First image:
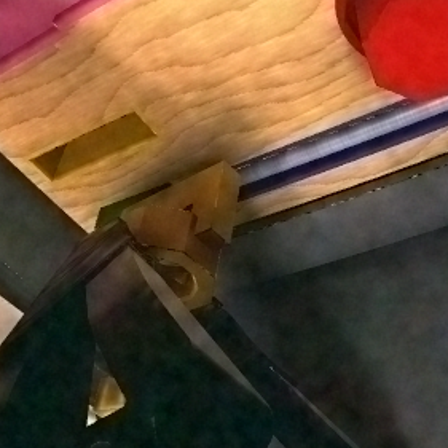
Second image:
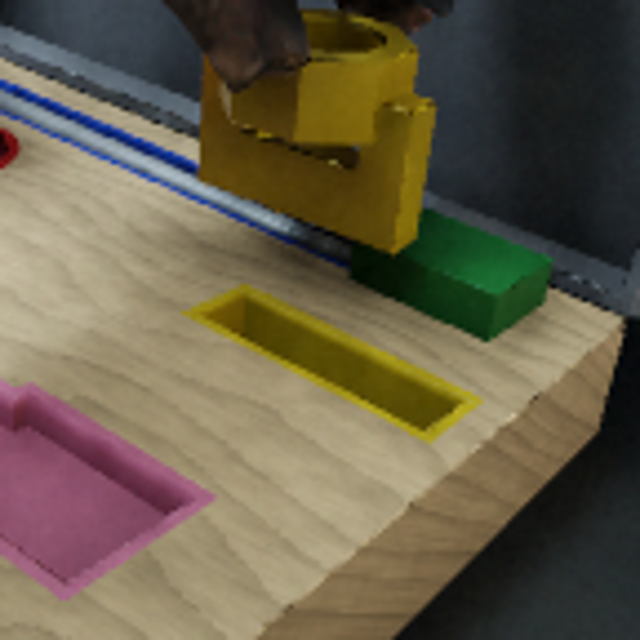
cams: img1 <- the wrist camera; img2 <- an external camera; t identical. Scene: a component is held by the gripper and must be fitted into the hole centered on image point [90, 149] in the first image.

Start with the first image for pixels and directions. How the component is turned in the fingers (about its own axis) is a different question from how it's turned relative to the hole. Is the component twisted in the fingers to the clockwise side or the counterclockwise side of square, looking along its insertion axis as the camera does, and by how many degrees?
the counterclockwise side, 5 degrees
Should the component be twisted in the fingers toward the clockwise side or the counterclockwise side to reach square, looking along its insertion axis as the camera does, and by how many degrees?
the clockwise side, 5 degrees
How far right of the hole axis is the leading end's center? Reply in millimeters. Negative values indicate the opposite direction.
25.8
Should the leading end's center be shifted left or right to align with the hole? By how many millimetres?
25.8 mm left
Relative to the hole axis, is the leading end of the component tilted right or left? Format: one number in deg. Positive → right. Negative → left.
1
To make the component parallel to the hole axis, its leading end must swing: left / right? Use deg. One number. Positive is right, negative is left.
-1
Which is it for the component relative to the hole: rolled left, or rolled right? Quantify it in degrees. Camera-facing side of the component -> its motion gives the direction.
6° left
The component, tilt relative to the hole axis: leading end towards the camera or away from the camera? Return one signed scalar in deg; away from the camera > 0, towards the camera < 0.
0
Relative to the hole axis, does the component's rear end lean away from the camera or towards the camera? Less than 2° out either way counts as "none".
none
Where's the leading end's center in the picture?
(179, 193)
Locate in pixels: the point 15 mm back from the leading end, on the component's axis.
(168, 238)
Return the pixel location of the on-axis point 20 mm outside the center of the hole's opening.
(70, 204)
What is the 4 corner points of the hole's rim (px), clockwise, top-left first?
(30, 159), (134, 112), (157, 137), (52, 181)
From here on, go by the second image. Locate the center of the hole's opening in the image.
(328, 355)
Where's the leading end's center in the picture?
(303, 210)
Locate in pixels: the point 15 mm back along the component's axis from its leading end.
(313, 118)
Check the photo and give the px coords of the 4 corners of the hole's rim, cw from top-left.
(199, 313), (246, 292), (464, 399), (425, 430)
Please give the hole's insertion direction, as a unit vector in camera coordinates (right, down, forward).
[-0.15, 0.89, 0.43]
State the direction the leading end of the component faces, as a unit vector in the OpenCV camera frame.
[-0.14, 0.88, 0.44]
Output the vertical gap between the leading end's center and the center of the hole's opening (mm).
9.9
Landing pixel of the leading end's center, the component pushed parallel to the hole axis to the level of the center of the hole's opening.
(297, 266)
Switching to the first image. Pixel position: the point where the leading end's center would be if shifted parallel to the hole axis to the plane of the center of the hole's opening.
(185, 166)
